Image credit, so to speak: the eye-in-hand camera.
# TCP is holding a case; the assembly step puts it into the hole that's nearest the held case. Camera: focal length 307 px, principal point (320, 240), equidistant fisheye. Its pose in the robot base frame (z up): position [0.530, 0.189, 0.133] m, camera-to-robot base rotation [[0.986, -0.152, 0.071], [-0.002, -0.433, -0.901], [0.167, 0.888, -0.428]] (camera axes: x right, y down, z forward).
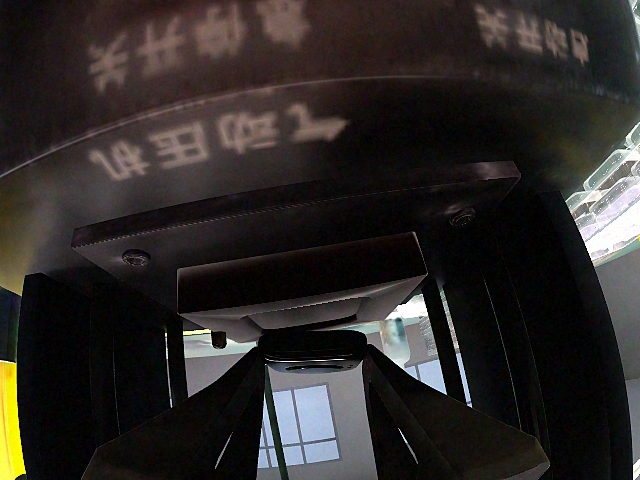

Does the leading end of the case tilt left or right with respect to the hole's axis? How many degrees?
8 degrees right
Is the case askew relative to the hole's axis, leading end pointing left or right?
right
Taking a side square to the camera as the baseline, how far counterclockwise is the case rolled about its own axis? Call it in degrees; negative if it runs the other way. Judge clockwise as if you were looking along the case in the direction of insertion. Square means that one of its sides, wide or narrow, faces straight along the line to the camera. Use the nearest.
2
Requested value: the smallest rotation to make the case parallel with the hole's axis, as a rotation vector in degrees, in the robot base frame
[5, 8, 0]
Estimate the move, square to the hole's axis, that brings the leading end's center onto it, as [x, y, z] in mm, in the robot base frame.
[-0.6, -1.3, 0.0]
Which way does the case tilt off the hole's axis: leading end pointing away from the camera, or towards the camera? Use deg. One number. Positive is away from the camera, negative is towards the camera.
5
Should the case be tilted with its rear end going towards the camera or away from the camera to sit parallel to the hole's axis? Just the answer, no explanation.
away
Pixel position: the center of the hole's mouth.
(308, 320)
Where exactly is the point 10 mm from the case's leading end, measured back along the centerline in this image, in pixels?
(314, 367)
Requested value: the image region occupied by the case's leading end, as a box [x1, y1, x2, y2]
[254, 326, 368, 353]
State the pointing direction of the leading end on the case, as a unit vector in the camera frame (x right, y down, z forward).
[-0.04, -0.86, 0.51]
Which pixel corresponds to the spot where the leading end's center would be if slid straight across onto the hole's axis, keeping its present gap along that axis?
(312, 343)
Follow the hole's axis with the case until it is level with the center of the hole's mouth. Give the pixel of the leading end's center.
(309, 319)
